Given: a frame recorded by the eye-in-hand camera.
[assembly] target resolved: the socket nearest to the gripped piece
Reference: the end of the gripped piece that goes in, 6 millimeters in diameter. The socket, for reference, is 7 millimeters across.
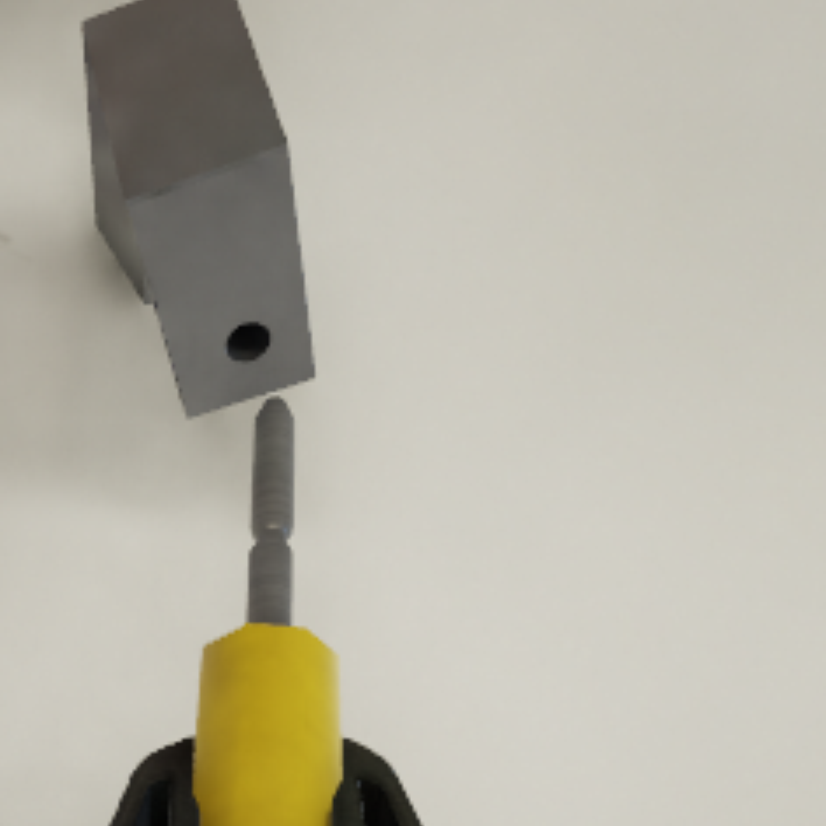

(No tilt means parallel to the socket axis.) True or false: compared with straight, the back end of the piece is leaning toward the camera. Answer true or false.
true
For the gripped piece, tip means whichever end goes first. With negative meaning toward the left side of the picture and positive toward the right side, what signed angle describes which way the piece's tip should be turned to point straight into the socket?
-12.2°
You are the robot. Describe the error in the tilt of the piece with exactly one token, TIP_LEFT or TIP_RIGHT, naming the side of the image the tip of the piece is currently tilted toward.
TIP_RIGHT
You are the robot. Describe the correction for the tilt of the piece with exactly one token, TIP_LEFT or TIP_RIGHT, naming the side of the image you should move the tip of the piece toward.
TIP_LEFT
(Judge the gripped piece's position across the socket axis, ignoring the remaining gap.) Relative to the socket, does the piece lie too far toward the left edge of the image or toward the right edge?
It lies too far toward the right edge.
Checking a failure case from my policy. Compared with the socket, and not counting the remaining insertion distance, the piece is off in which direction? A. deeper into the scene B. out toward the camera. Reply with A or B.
A
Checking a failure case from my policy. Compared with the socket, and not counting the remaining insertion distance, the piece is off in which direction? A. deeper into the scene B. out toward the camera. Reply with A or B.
A
